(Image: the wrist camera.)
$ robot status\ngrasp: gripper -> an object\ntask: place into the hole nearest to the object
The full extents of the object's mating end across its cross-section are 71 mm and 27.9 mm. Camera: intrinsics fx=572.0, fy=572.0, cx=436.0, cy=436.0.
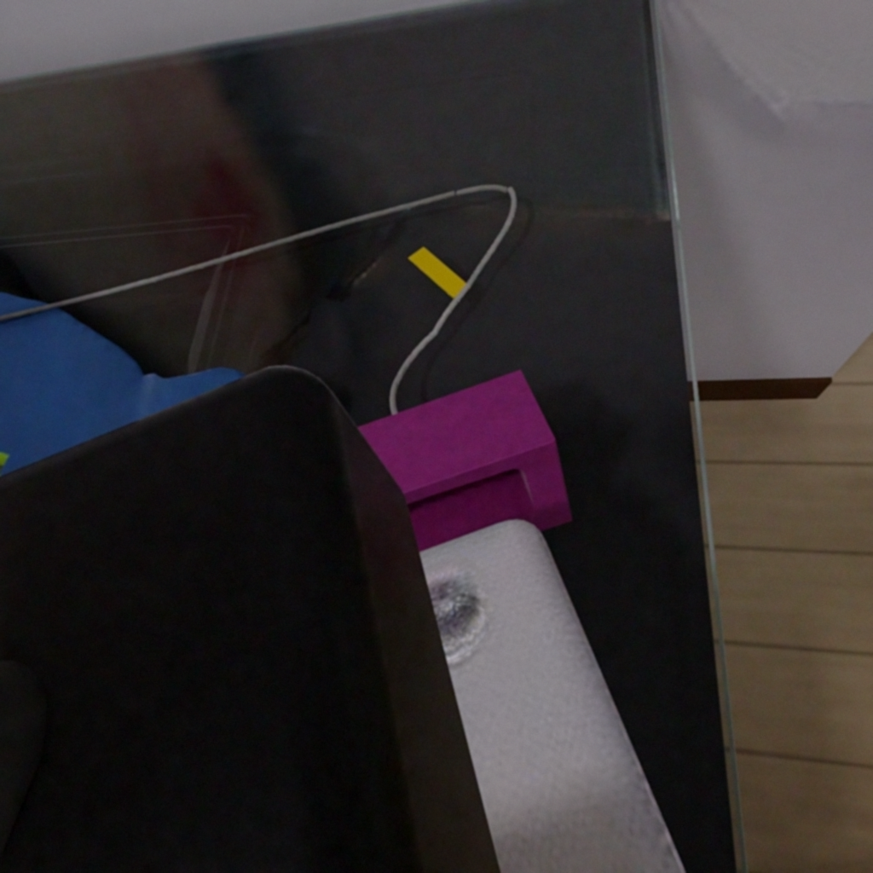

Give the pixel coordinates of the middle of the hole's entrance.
[445, 517]

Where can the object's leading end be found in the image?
[447, 561]

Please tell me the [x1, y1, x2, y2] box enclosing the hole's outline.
[348, 464, 535, 565]

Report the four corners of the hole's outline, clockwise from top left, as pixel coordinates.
[348, 523], [522, 464], [535, 511], [376, 565]

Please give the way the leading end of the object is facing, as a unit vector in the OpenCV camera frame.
[-0.17, -0.61, 0.78]

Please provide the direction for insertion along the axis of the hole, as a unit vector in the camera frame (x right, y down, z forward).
[-0.18, -0.66, 0.73]

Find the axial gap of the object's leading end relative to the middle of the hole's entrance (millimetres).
33.1

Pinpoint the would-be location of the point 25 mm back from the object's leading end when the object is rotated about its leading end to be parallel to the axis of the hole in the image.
[461, 623]

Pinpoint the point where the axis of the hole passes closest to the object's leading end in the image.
[461, 583]

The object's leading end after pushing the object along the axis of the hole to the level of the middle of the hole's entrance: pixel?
[431, 495]

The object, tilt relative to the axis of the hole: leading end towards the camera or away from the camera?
away

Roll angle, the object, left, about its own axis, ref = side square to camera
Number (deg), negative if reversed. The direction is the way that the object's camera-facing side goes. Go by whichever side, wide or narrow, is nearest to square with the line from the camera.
10.0

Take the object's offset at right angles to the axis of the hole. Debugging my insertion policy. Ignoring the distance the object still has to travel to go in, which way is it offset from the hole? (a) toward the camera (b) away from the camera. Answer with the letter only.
a
